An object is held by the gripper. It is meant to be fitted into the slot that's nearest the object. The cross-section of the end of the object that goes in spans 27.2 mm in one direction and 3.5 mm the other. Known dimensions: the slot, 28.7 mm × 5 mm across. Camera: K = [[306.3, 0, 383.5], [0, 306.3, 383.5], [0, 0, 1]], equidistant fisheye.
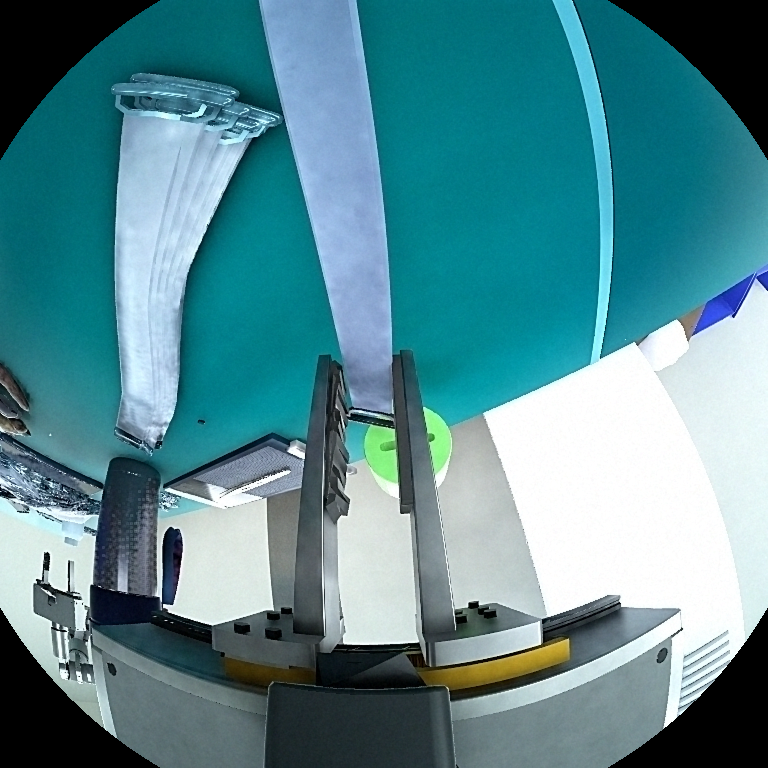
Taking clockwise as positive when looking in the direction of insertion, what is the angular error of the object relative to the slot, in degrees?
23°
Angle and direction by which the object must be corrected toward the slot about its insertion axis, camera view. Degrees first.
23° counterclockwise
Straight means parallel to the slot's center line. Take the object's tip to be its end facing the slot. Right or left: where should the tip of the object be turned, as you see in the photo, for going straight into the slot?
right
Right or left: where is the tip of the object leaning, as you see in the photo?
left
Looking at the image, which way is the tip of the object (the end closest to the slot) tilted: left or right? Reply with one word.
left
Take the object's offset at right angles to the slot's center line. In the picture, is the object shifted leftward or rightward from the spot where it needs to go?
It's shifted leftward.
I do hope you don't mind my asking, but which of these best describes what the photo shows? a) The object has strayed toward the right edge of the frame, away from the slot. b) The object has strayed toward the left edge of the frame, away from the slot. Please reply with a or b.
b
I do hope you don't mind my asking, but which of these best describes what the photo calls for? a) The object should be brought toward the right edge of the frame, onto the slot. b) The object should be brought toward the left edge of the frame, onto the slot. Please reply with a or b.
a
